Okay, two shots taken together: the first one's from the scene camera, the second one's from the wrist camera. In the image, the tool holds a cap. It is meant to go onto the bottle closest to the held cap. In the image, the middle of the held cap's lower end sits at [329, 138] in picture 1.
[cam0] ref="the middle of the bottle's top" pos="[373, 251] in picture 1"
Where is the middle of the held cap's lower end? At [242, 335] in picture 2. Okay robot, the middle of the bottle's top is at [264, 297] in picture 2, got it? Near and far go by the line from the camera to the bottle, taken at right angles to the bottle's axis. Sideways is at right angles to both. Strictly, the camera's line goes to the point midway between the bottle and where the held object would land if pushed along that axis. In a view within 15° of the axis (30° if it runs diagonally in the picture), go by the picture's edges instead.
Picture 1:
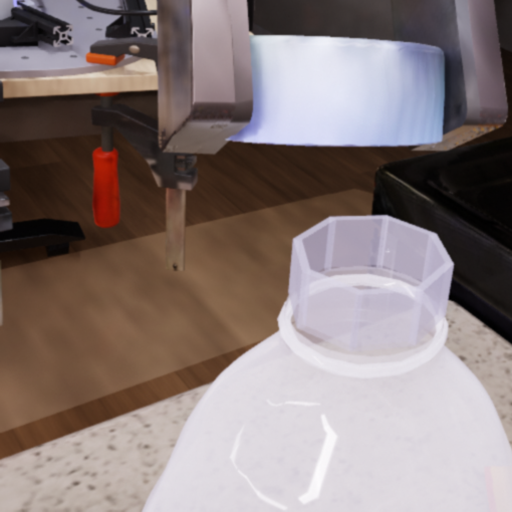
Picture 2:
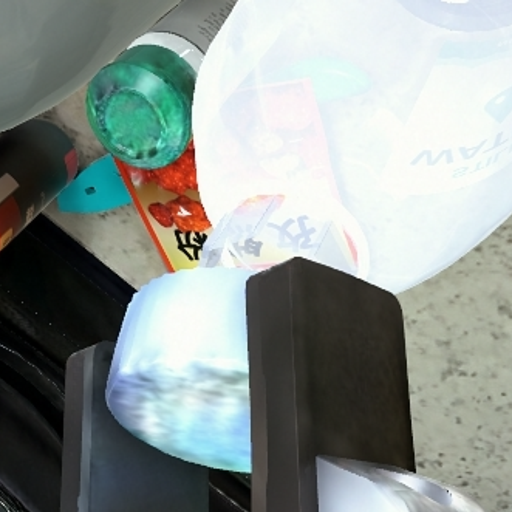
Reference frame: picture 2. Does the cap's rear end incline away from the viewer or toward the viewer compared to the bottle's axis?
Away

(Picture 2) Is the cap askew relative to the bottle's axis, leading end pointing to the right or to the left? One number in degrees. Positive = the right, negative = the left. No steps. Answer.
-15

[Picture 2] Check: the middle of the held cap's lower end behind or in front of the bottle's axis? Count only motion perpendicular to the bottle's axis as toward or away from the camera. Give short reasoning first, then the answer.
Picture 2: leading end at [242, 335], bottle at [264, 297]
Picture 1: leading end at [329, 138], bottle at [373, 251]
Let g be the gap along the axis, d the offset away from picture 2's camera, and s the offset to the right in picture 2
s ≈ -0.1 mm
In picture 2 it looks 6.2 mm out along the axis: 0.68 g + 0.74 d = 6.2
In picture 1 it looks -8.5 mm across the axis (right is positive): 0.59 d - 0.81 s = -8.5
Solving: g = 24.9 mm, d = -14.5 mm
Answer: In front
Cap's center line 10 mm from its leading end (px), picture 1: [331, 71]
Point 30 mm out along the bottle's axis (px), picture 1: [394, 87]
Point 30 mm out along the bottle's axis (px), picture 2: [197, 416]
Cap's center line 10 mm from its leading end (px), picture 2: [230, 397]
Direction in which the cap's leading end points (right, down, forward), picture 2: [0.17, -0.82, 0.54]
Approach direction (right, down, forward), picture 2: [0.35, -0.60, 0.72]
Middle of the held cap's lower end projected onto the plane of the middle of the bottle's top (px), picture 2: [296, 239]
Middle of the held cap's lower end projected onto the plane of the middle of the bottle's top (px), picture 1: [315, 283]

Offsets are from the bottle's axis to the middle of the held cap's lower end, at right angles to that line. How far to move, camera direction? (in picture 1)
11.4 mm away from the camera.

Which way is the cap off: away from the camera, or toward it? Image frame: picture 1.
toward
